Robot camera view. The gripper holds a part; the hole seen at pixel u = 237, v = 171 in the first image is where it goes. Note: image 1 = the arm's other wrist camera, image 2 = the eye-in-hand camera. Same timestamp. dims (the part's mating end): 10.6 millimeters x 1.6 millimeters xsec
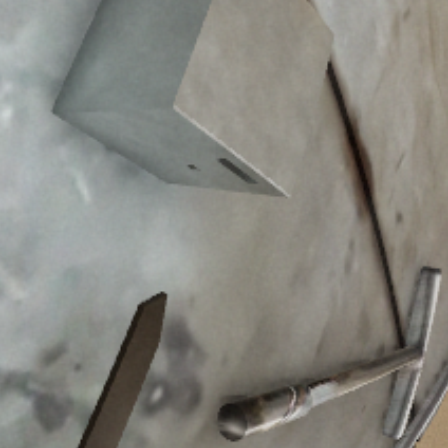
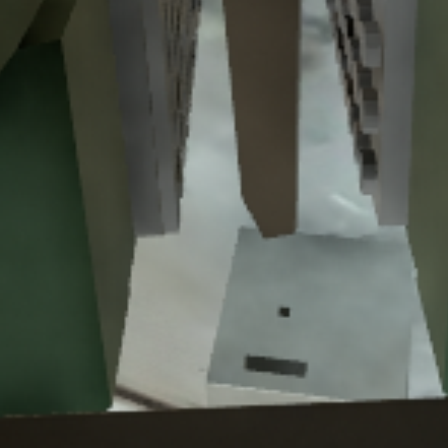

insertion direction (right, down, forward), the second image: [0.02, 0.77, 0.64]

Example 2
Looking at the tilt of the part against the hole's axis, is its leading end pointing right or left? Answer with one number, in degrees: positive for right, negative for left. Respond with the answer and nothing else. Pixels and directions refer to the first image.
1
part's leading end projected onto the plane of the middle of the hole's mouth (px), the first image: [206, 171]
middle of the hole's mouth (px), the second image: [275, 365]
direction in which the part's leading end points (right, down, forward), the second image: [0.02, 0.78, 0.63]
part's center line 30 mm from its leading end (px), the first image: [108, 424]

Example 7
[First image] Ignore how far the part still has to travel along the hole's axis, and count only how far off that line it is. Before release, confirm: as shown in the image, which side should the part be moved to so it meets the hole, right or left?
Right

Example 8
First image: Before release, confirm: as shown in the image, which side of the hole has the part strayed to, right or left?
Left
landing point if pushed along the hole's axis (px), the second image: [273, 321]
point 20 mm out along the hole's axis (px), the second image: [272, 306]

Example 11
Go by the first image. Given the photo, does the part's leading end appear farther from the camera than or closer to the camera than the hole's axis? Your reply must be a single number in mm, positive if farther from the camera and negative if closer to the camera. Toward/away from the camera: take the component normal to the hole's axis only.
8

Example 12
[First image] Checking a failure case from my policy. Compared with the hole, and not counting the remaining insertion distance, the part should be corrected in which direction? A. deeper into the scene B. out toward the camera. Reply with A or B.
B
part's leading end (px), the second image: [269, 237]
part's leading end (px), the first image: [162, 291]
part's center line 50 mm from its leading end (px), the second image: [261, 25]
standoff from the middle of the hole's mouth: 27 mm

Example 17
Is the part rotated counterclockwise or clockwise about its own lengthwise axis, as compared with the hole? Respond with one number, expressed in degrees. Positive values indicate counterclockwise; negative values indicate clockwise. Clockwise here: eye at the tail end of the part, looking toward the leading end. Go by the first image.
-11

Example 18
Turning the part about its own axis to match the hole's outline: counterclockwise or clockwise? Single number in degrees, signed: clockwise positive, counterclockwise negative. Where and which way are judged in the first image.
-11
